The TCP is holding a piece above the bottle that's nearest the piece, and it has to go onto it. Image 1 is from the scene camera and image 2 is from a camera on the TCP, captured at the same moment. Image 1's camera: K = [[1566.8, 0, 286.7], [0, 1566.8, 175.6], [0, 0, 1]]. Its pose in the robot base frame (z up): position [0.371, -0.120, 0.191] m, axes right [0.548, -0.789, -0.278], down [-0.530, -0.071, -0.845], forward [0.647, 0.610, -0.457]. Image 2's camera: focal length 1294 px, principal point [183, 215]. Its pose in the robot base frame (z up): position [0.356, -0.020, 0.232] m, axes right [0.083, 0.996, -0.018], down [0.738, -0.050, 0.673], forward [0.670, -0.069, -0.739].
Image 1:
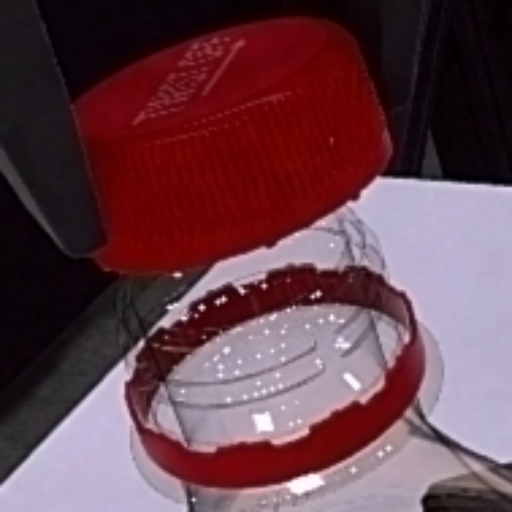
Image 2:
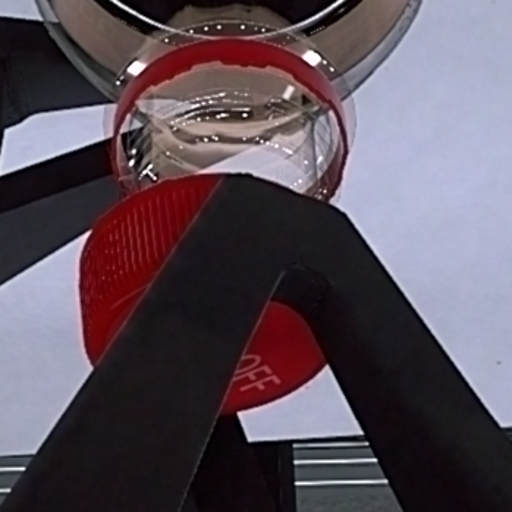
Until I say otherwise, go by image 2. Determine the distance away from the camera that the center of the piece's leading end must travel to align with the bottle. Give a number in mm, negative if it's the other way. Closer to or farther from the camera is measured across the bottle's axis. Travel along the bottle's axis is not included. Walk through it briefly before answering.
Image 2: leading end at [206, 261], bottle at [230, 216]
Image 1: leading end at [240, 197], bottle at [235, 258]
Let g be the gap along the axis, d the offset away from image 2's camera, and s the offset to the right in image 2
s ≈ -2.9 mm
In image 2 it looks 5.2 mm out along the axis: 0.67 g + 0.74 d + 0.01 s = 5.2
In image 1 it looks 2.3 mm across the axis (right is positive): 0.77 d - 0.64 s = 2.3
Solving: g = 7.2 mm, d = 0.6 mm
Answer: -0.6
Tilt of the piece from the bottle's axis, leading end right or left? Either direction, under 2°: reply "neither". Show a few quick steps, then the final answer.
Leading end at [206, 261]
10 mm back along its center line: [215, 327]
If it were straight, that would be at [205, 324]
The difference has a component of 9.9 px right
At about 9.01 px/mm, that's 9.9 / 9.01 = 1.1 mm
Its back end leans asin(1.1 / 10) = 6° that way, so its leading end points left
Answer: Left
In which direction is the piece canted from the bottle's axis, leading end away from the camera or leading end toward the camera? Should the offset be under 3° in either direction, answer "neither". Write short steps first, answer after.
Leading end at [206, 261]
10 mm back along its center line: [215, 327]
If it were straight, that would be at [205, 324]
The difference has a component of 4.1 px away from the camera
At about 6.14 px/mm, that's 4.1 / 6.14 = 0.7 mm
Its back end leans asin(0.7 / 10) = 4° that way, so its leading end points toward the camera
Answer: Toward
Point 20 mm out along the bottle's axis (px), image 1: [170, 76]
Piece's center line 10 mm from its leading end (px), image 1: [204, 100]
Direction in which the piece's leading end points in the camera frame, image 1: [0.32, 0.88, 0.34]
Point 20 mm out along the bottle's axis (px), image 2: [231, 340]
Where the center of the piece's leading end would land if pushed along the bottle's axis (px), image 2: [206, 220]
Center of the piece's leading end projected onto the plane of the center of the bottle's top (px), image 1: [261, 258]
